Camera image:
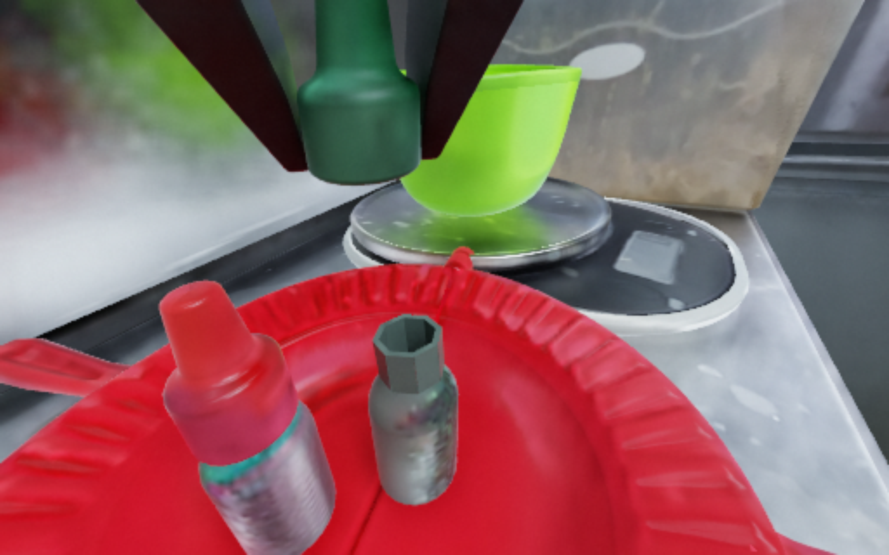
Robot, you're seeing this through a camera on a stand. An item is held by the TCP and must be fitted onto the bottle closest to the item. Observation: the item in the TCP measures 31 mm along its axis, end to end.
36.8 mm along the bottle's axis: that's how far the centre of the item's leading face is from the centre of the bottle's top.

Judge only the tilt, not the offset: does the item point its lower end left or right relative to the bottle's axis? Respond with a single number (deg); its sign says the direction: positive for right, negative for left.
-1
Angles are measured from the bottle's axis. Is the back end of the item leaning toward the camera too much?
Yes
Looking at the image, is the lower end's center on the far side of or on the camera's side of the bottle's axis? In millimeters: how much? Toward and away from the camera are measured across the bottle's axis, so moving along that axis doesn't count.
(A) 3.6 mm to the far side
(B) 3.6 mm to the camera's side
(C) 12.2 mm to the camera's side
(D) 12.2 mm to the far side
A
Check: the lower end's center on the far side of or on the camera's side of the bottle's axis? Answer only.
Far side
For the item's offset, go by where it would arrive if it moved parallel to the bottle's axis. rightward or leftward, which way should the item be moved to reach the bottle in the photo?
rightward
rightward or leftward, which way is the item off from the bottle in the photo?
leftward
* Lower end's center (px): (366, 167)
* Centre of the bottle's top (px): (407, 333)
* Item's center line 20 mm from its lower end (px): (348, 37)
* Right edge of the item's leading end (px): (421, 163)
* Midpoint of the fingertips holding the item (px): (357, 158)
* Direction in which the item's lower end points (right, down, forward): [0.01, 0.81, 0.58]
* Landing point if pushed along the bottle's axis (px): (391, 326)
